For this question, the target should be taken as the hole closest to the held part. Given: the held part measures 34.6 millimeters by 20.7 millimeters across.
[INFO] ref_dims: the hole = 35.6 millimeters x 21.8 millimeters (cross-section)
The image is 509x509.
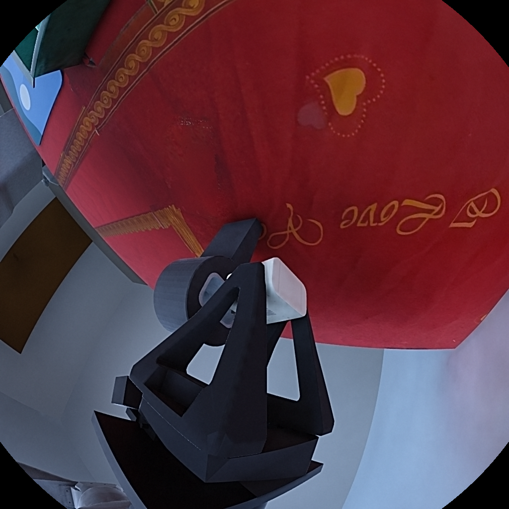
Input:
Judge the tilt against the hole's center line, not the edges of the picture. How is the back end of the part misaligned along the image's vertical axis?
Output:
Tilted up
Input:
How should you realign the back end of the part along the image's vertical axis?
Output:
Tilt it down
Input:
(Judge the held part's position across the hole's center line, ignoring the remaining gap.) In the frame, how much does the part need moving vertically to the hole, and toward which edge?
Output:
2.4 mm, toward the top edge
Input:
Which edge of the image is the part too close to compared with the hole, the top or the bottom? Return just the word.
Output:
bottom
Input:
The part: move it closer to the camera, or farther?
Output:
Farther
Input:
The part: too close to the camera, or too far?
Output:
Too close
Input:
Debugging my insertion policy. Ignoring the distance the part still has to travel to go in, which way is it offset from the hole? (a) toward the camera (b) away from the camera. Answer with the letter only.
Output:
a
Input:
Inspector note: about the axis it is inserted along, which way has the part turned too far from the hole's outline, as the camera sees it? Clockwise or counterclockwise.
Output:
counterclockwise
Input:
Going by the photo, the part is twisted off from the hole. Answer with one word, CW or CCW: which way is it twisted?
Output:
CCW
